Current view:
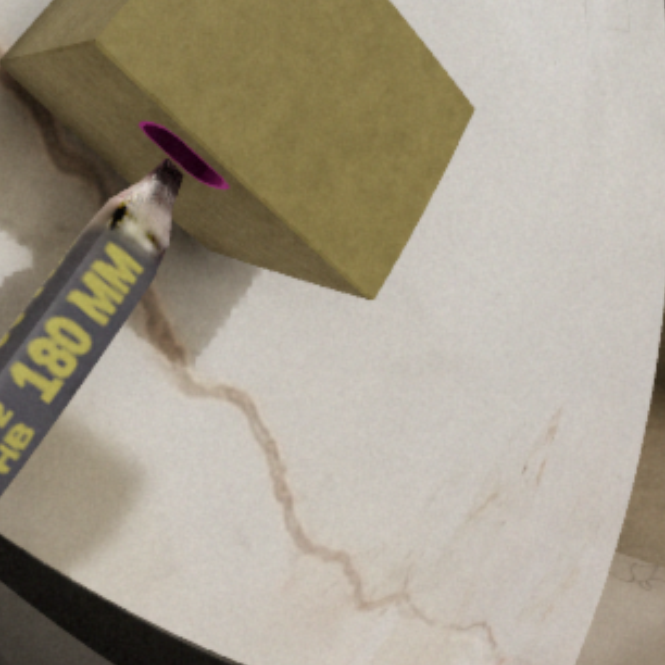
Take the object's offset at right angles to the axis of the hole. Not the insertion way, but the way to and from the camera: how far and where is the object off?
4.0 mm too far from the camera

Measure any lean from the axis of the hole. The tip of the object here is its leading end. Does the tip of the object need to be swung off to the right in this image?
Yes.

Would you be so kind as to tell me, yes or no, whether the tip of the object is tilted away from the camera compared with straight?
Yes
